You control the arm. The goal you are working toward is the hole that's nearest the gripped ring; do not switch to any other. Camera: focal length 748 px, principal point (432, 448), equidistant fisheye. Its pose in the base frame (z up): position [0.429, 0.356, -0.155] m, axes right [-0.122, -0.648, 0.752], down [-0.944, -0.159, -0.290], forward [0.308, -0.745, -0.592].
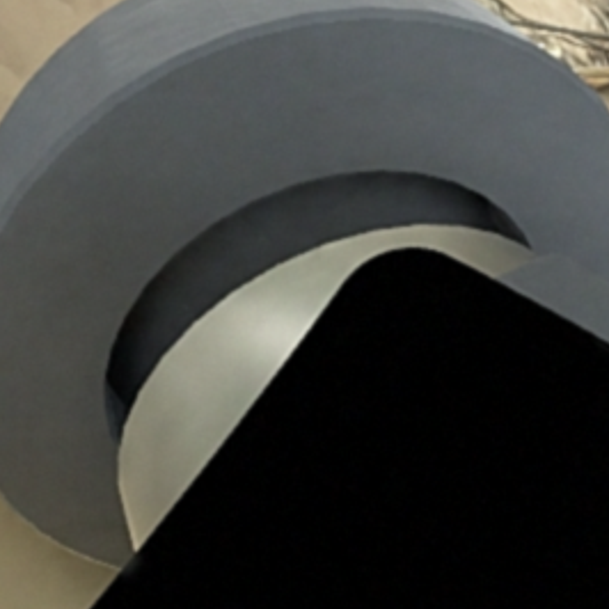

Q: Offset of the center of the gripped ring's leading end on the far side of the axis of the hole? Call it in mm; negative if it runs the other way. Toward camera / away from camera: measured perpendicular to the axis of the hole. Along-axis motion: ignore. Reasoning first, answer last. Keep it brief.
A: Leading end at (363, 432), hole at (336, 375)
Gap along the axis ≈ 11.7 mm
Pushed straight in, it lands at (330, 363)
Its miss has a component of 13.5 px towards the camera
Scale that way ≈ 5.37 px/mm
Offset = 13.5 / 5.37 = 2.5 mm
So: -2.5

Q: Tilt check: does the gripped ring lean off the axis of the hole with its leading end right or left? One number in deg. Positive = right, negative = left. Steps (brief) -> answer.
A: Leading end at (363, 432)
10 mm back along its center line: (399, 500)
If it were straight, that would be at (396, 501)
The difference has a component of 2.9 px right
At about 9.47 px/mm, that's 2.9 / 9.47 = 0.3 mm
Its tail end leans asin(0.3 / 10) = 2° that way, so its leading end points left
So: -2

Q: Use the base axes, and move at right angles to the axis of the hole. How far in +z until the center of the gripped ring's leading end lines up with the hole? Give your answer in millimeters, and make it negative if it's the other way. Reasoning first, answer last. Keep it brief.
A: Move right ≈ 0.1 mm, along [0.32, -0.57, 0.76]
Move away from the camera ≈ 2.5 mm, along [-0.25, -0.82, -0.51]
z: 0.1 × 0.76 + 2.5 × -0.51 = -1.2 mm
So: -1.2

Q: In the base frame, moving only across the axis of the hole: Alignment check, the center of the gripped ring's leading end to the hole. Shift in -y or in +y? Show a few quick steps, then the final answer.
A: Move right ≈ 0.1 mm, along [0.32, -0.57, 0.76]
Move away from the camera ≈ 2.5 mm, along [-0.25, -0.82, -0.51]
y: 0.1 × -0.57 + 2.5 × -0.82 = -2.1 mm
So: -y

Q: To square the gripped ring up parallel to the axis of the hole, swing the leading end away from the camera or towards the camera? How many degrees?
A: 1° away

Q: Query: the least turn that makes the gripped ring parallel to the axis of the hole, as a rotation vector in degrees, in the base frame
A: [-1, -1, -1]

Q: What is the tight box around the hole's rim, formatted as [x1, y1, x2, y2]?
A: [104, 170, 540, 518]

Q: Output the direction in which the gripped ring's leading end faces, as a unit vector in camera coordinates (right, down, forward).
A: [-0.43, -0.73, 0.53]

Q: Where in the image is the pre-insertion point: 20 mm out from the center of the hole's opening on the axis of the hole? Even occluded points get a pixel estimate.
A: (396, 499)

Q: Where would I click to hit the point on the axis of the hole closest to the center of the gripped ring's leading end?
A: (369, 444)
